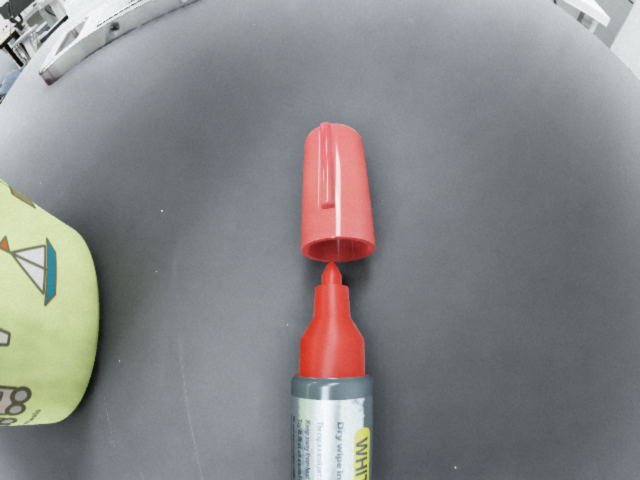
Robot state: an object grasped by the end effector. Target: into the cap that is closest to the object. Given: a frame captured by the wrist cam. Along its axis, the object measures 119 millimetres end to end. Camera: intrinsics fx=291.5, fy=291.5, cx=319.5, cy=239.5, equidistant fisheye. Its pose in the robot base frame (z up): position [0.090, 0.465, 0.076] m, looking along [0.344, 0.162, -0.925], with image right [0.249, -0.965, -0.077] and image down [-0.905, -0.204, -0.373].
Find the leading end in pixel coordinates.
(331, 262)
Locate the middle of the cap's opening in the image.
(338, 251)
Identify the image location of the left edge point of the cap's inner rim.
(306, 252)
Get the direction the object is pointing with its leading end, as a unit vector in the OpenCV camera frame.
[0.00, -0.93, 0.38]
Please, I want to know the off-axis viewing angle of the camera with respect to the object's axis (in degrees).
72°
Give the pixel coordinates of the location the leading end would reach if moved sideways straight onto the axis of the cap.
(338, 262)
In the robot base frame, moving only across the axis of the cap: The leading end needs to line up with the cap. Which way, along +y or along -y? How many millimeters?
-y, 2 mm
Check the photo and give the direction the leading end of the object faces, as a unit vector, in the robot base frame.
[0.97, 0.25, 0.00]
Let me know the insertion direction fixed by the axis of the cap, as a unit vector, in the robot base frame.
[0.97, 0.26, 0.00]
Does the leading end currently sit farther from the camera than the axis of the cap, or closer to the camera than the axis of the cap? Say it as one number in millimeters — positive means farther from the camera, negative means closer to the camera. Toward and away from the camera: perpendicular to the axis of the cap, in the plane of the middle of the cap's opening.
0
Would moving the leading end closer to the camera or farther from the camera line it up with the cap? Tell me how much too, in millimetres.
0 mm
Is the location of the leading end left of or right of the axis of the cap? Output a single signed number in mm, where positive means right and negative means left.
-2
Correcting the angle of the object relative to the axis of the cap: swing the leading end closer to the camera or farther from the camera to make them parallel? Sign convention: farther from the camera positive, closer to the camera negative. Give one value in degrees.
0
